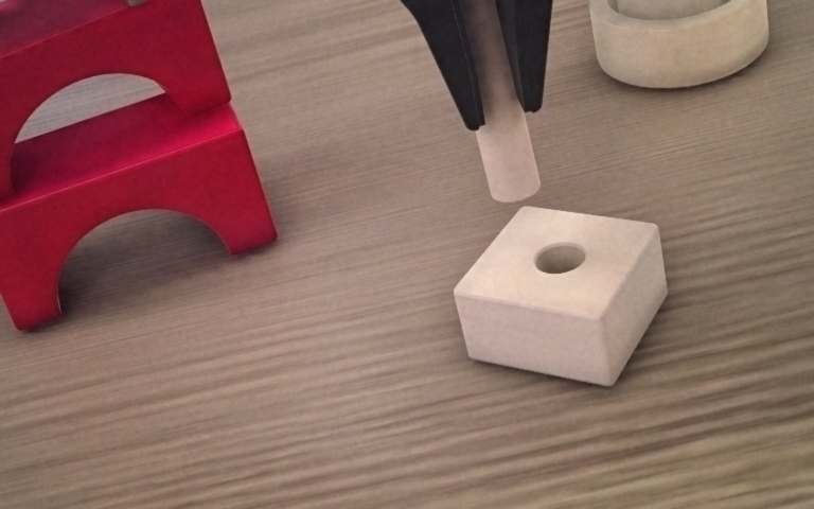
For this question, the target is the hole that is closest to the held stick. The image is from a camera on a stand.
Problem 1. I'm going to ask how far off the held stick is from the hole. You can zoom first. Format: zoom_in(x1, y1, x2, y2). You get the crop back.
zoom_in(260, 0, 660, 400)
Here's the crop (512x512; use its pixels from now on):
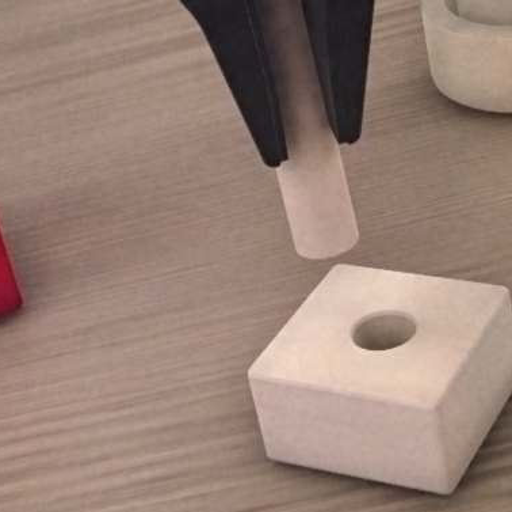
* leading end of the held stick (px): (327, 244)
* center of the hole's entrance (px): (383, 328)
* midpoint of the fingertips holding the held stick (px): (298, 127)
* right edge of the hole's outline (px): (415, 321)
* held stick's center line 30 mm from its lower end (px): (280, 46)
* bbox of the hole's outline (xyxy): [351, 308, 416, 348]
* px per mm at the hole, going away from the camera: 4.0
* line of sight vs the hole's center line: 55 degrees
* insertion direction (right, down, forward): [0.21, 0.80, 0.56]
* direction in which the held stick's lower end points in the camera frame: [0.24, 0.85, 0.46]
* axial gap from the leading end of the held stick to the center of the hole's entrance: 17 mm
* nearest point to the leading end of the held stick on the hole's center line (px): (365, 232)
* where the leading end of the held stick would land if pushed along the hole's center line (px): (347, 339)
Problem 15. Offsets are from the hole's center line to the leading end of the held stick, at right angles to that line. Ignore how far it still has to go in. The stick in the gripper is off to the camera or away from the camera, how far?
To the camera, 1 mm.
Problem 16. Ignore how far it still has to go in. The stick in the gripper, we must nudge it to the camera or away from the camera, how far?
Away from the camera, 1 mm.
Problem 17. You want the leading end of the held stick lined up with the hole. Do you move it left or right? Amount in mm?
right, 5 mm
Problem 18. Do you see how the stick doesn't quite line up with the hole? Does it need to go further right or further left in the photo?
It needs to go further right.
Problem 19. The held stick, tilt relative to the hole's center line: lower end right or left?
right
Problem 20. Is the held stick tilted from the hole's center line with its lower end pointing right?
yes
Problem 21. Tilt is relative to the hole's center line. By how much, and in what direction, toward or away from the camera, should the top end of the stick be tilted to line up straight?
6° toward the camera
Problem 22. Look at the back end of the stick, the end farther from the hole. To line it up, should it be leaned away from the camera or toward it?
Toward it
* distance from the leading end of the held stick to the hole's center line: 6 mm
